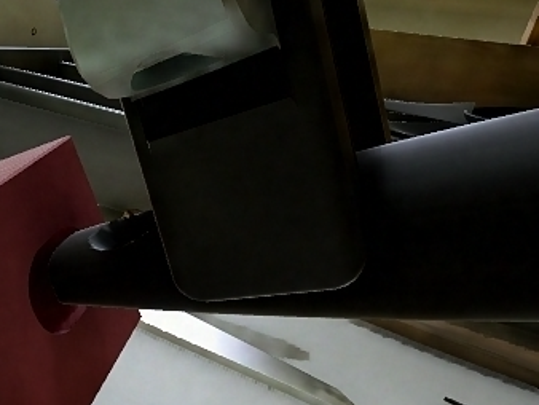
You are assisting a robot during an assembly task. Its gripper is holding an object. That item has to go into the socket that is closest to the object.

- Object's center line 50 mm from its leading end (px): (393, 227)
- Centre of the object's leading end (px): (71, 265)
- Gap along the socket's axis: 0.5 mm
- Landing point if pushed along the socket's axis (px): (68, 266)
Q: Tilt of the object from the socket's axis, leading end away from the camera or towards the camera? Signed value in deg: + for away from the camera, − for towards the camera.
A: 4.8
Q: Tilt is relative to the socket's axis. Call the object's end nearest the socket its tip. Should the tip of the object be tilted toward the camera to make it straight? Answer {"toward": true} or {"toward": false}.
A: {"toward": true}
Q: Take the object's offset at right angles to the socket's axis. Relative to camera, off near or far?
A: Far
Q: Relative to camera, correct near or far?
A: Near
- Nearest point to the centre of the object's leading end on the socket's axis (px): (68, 277)
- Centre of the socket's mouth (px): (65, 277)
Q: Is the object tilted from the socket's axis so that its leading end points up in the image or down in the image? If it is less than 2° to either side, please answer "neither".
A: Up
